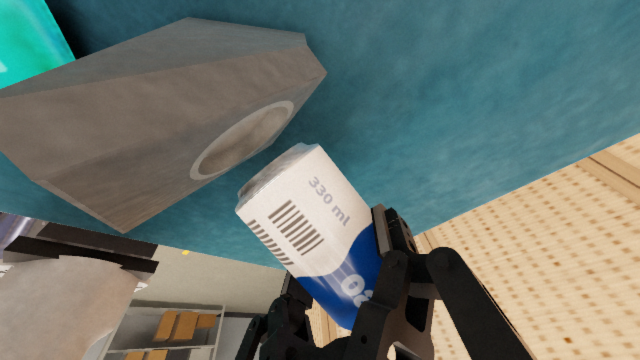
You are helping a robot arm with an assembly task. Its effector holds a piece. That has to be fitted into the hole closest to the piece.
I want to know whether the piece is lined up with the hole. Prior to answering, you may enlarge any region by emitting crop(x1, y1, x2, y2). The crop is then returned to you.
crop(130, 10, 460, 340)
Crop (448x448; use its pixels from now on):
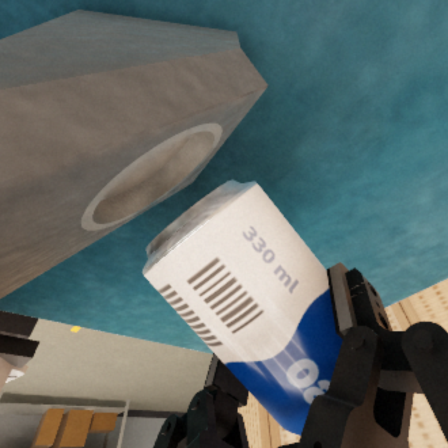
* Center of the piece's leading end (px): (191, 213)
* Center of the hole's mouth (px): (159, 179)
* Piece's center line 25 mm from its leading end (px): (225, 254)
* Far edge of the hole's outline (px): (168, 190)
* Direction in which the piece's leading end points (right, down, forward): [-0.63, -0.77, -0.12]
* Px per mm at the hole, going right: 2.2
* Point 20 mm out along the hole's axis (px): (187, 212)
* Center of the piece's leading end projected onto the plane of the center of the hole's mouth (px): (159, 176)
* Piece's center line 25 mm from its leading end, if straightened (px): (225, 254)

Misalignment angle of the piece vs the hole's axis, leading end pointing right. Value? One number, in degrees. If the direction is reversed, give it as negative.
-0.3

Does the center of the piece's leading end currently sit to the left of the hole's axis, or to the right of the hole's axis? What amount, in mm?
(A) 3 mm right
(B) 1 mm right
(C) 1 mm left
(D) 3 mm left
B

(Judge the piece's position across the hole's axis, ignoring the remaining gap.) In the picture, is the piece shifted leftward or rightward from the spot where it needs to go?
It's shifted rightward.

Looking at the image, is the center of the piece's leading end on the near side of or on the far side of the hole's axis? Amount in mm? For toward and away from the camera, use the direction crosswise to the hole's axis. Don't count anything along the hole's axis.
Can't tell exactly from this view: somewhere between 7 mm to the near side and 4 mm to the far side. A closer look or another angle would help.
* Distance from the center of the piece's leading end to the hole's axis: 5 mm
